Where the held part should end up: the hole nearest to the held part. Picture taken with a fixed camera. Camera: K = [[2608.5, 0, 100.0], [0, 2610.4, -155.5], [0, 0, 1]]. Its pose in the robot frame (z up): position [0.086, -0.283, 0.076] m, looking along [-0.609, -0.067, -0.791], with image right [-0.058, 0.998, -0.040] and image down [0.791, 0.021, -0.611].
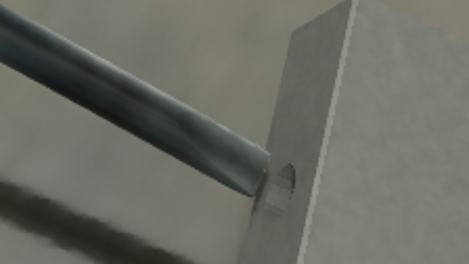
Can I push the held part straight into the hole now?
No. Tilt the held part's tail end 7° toward the bottom of the picture and 13° nearer to the camera, pivoting on its leading end. Move the held part 0.9 mm toward the bottom of the picture and 2.0 mm further from the camera. Then push it straight in.

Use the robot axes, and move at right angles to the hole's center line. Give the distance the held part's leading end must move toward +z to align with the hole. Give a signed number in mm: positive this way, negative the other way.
-1.9

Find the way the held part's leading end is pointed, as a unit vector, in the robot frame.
[0.31, 0.87, -0.38]

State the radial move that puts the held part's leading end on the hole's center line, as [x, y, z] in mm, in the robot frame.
[-0.4, -1.0, -1.9]

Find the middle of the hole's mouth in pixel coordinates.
[280, 193]

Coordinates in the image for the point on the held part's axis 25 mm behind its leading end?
[66, 65]

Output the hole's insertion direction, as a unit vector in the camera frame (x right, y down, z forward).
[0.88, 0.39, 0.28]

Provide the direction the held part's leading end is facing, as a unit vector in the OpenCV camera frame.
[0.87, 0.50, 0.05]

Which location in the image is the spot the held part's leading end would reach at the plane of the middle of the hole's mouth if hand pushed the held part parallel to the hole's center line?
[289, 188]
